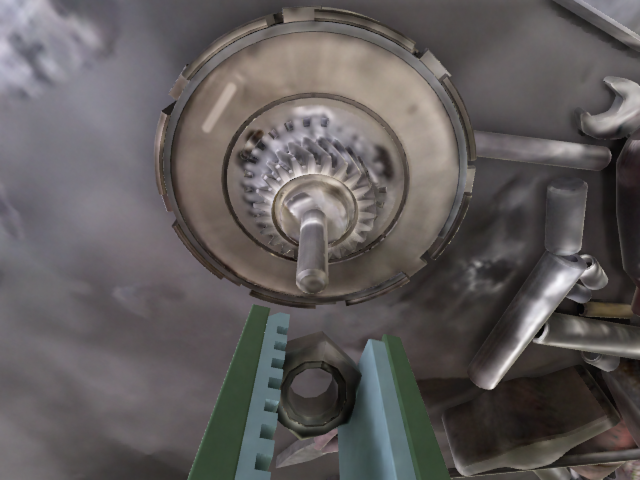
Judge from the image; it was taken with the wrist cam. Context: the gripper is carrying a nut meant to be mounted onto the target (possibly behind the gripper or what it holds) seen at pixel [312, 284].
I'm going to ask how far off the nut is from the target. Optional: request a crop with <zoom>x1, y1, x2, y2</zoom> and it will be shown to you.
<zoom>220, 250, 430, 460</zoom>
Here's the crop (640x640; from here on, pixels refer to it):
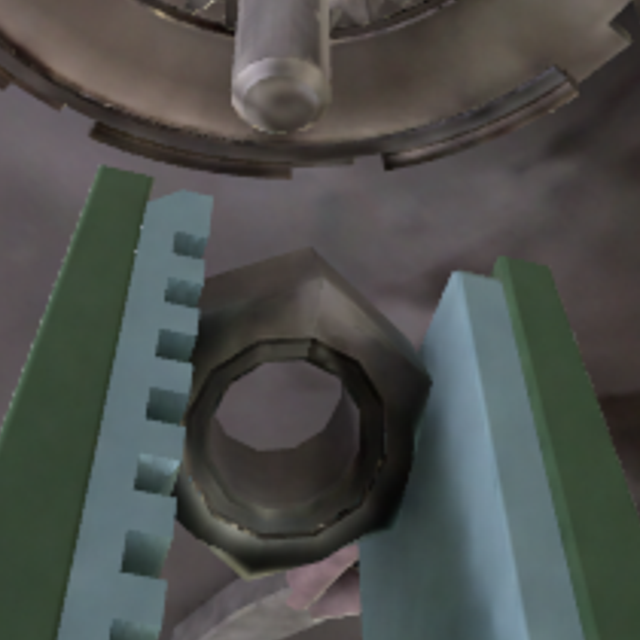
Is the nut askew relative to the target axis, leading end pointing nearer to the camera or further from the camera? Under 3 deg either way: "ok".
further
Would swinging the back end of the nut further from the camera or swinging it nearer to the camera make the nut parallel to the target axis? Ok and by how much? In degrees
32 deg further
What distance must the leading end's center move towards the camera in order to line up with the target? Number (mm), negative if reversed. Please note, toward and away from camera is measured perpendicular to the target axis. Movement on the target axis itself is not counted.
0
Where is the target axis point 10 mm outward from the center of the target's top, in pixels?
x=278, y=184
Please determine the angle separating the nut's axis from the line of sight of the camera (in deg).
23
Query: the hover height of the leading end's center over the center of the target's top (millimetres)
29
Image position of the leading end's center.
x=275, y=383
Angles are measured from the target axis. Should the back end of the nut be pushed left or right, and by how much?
Left, 5°
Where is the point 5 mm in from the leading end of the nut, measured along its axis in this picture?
x=281, y=414
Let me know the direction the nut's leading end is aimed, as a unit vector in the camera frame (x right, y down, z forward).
[-0.11, -0.03, 0.99]
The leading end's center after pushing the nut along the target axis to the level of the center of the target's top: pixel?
x=283, y=103
